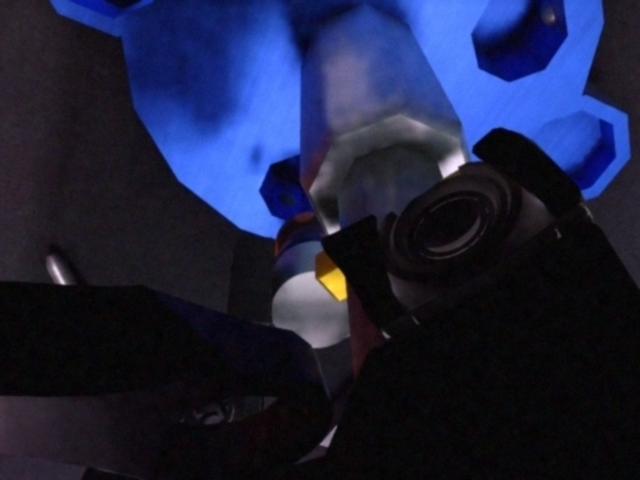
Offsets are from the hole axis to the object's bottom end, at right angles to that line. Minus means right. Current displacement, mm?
-2.6 mm

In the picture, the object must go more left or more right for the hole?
More left

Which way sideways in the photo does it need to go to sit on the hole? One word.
left

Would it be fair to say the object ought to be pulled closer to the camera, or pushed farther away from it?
pulled

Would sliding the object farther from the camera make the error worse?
Yes

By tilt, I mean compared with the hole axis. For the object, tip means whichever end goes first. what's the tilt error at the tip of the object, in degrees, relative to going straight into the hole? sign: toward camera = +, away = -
-10°

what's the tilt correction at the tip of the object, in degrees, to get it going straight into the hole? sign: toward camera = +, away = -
+10°
